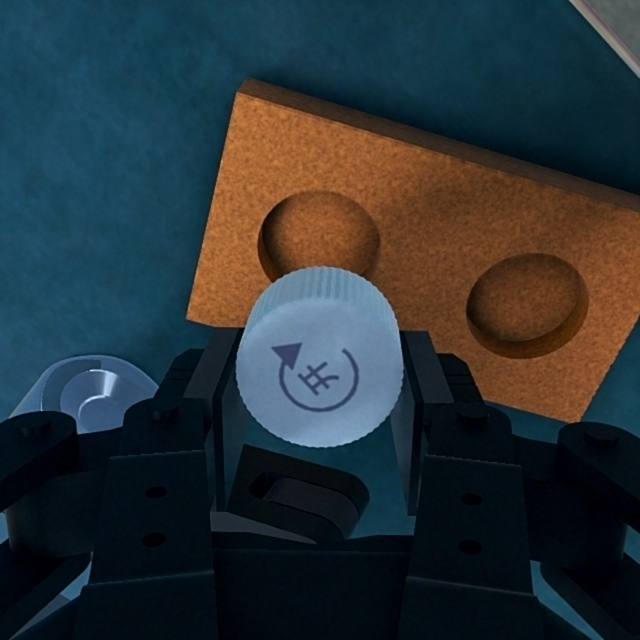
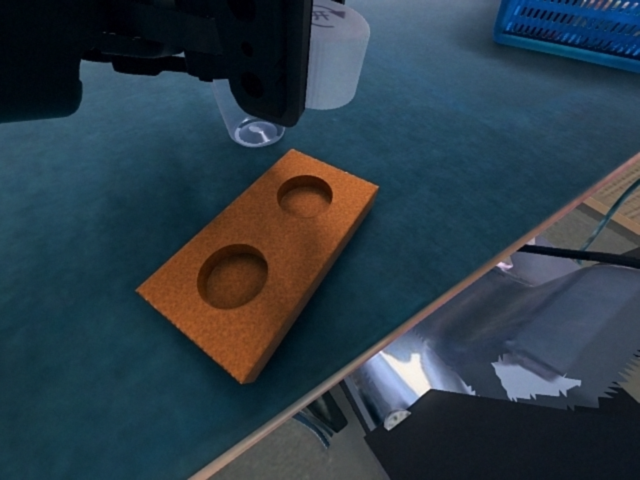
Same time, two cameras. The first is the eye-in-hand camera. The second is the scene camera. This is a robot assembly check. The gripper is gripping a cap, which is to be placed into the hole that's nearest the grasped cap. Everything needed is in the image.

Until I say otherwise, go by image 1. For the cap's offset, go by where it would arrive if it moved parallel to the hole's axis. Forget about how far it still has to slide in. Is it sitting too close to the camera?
Yes

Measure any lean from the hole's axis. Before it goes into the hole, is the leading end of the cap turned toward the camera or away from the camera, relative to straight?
away

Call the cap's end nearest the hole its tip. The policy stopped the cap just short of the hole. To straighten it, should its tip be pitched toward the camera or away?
Its tip should be pitched toward the camera.

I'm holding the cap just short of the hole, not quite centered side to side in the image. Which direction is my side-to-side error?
Rightward.
